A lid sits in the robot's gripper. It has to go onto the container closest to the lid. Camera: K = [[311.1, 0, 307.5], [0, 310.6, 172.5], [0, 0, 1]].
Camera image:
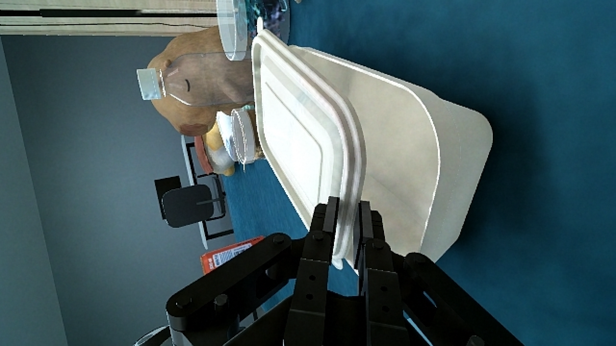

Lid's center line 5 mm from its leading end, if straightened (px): [291, 136]

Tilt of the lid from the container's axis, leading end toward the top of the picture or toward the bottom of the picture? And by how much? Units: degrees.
3° up

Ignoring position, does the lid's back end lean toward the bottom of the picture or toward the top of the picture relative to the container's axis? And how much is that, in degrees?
3° down

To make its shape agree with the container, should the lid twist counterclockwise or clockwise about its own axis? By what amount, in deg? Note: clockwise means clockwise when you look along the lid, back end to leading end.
10° counterclockwise

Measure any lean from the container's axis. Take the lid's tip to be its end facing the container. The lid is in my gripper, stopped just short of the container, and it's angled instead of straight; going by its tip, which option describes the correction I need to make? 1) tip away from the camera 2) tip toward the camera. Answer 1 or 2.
1
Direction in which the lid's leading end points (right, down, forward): [0.91, -0.24, 0.34]
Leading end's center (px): [296, 135]

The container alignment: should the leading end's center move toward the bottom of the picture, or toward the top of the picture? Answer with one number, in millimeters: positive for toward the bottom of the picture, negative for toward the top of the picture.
20.9

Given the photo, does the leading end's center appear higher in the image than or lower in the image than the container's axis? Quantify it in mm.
20.9 mm higher

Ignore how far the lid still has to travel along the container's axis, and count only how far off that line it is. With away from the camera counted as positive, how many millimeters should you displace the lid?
-38.6 mm
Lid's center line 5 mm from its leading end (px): [290, 136]
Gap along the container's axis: 5.8 mm
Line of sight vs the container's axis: 63°
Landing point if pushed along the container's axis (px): [303, 134]
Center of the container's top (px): [328, 157]
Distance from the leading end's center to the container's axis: 43.9 mm
